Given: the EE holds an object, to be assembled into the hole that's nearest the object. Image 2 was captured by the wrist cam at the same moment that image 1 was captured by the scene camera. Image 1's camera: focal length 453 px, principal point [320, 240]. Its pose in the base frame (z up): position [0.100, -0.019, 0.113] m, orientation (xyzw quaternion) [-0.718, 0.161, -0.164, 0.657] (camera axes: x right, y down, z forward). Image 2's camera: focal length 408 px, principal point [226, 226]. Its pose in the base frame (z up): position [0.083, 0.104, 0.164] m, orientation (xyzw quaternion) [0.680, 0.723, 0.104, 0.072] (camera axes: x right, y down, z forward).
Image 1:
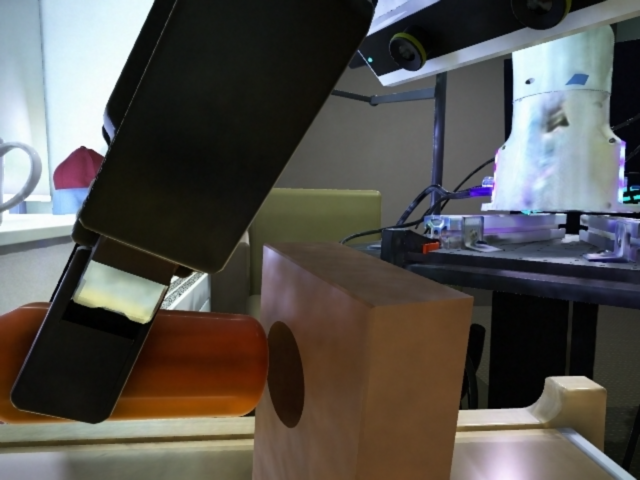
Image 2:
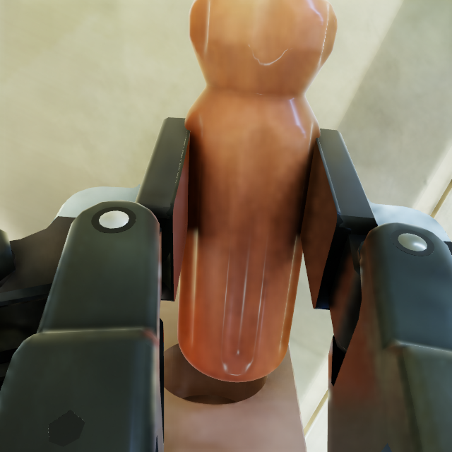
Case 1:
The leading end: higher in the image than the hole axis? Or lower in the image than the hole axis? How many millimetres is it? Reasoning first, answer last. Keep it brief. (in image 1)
Leading end at [255, 363], hole at [283, 373]
Gap along the axis ≈ 7.2 mm
Pushed straight in, it lands at [277, 360]
Its miss has a component of 13.0 px up in the image
Scale that way ≈ 3.26 px/mm
Offset = 13.0 / 3.26 = 4.0 mm
So: Higher, 4.0 mm
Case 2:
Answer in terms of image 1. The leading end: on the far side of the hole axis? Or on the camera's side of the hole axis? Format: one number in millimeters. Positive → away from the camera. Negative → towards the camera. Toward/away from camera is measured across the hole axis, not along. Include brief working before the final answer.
Image 1: leading end at [255, 363], hole at [283, 373]
Image 2: leading end at [231, 349], hole at [211, 367]
Let g be the gap along the axis, d the offset away from image 1's camera, and s the offset downward in image 1
s ≈ -4.0 mm
In image 1 it looks 8.1 mm out along the axis: 0.94 g + 0.35 d + 0.01 s = 8.1
In image 2 it looks 5.3 mm across the axis (right is positive): 0.91 d - 0.41 s = 5.3
Solving: g = 7.2 mm, d = 4.0 mm
So: 4.0
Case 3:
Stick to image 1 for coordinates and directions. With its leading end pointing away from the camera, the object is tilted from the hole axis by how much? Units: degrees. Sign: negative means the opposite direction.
3
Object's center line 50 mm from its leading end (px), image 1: [77, 359]
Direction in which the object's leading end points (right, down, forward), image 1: [0.88, 0.15, 0.45]
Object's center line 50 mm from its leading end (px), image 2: [249, 178]
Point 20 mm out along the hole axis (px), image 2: [215, 303]
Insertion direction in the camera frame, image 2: [-0.07, 0.97, 0.25]
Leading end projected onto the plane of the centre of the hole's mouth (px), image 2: [229, 372]
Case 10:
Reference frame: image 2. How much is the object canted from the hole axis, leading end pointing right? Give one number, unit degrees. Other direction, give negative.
-1
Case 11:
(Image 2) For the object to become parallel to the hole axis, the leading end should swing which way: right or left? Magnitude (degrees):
Right, 1°
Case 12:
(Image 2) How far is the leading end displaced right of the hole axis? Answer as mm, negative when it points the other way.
5.3
